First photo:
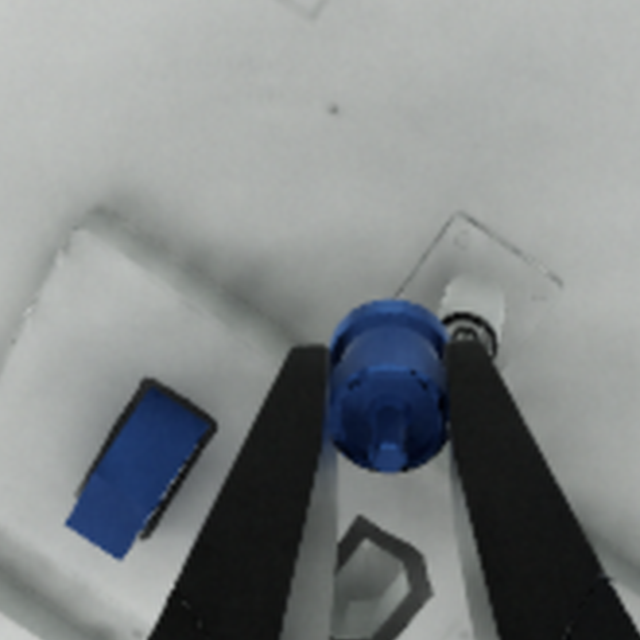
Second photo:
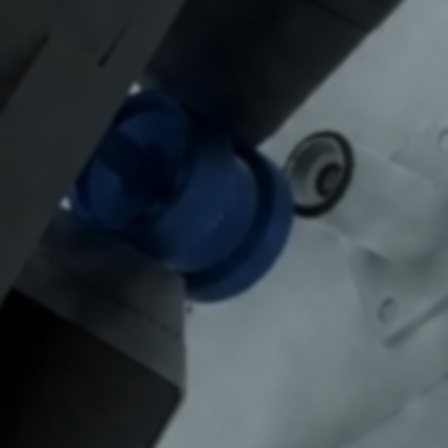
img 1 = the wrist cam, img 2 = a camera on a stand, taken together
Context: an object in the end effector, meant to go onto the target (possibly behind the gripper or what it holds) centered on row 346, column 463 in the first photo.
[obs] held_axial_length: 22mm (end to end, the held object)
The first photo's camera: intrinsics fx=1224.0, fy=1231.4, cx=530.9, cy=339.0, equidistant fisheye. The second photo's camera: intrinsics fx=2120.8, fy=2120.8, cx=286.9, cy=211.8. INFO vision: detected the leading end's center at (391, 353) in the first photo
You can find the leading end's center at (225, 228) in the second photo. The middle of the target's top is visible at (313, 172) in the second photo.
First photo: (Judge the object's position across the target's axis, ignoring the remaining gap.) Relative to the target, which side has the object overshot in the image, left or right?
Left

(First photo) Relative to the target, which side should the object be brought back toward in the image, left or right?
Right

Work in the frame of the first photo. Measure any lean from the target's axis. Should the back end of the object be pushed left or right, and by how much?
Left, 9°

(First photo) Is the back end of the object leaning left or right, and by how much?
Right, 9°

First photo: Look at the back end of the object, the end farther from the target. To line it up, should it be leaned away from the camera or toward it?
Toward it
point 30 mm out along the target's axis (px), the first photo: (435, 459)
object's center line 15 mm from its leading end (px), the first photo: (389, 421)
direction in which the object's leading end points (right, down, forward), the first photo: [-0.09, -0.47, 0.88]
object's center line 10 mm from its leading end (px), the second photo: (163, 184)
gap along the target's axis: 5.6 mm
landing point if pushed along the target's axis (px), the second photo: (267, 247)
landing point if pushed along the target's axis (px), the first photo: (398, 335)

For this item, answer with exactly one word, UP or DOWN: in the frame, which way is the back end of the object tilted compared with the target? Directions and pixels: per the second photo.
UP

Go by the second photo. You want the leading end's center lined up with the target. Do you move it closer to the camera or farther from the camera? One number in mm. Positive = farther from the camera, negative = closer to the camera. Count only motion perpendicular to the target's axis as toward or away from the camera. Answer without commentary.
-1.3

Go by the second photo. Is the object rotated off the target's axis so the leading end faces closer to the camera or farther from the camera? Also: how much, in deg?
7° farther
